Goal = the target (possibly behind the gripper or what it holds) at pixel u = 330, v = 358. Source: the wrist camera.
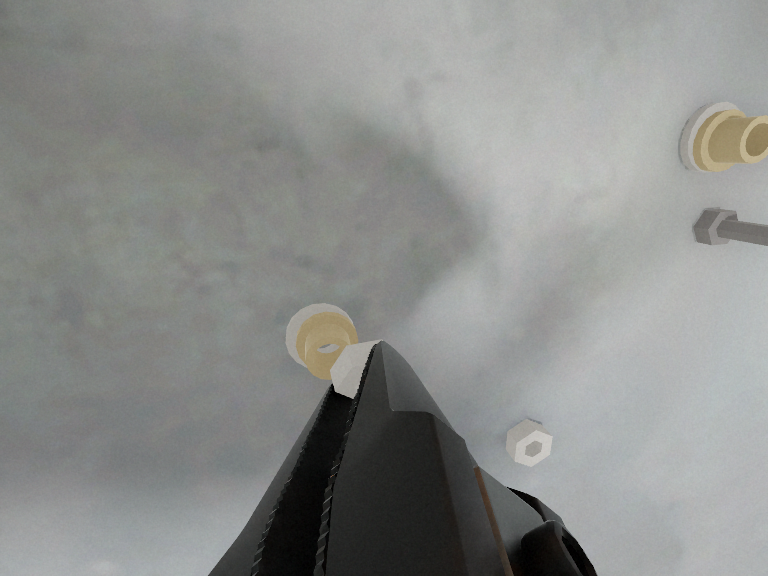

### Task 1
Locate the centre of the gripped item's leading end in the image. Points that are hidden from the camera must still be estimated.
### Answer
[364, 363]
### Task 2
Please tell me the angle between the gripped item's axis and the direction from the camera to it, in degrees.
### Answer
50.4°
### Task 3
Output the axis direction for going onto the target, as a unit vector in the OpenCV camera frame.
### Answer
[-0.21, -0.32, 0.93]
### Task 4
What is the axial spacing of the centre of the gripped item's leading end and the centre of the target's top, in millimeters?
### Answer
8 mm
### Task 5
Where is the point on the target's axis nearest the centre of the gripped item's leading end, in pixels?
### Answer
[333, 381]
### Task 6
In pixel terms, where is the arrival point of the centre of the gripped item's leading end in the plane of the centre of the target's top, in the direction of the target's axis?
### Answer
[357, 343]
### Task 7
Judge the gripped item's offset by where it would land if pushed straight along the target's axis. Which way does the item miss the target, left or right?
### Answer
right
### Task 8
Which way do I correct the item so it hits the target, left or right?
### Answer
left
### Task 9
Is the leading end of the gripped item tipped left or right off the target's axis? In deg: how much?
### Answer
Left, 1.4°
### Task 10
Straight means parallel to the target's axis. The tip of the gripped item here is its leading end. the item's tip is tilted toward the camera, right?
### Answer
yes
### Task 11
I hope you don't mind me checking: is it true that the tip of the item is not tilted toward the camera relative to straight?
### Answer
No
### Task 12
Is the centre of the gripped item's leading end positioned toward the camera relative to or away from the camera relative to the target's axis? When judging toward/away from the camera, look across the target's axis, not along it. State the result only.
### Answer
Toward
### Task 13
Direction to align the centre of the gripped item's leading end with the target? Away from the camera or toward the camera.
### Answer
Away
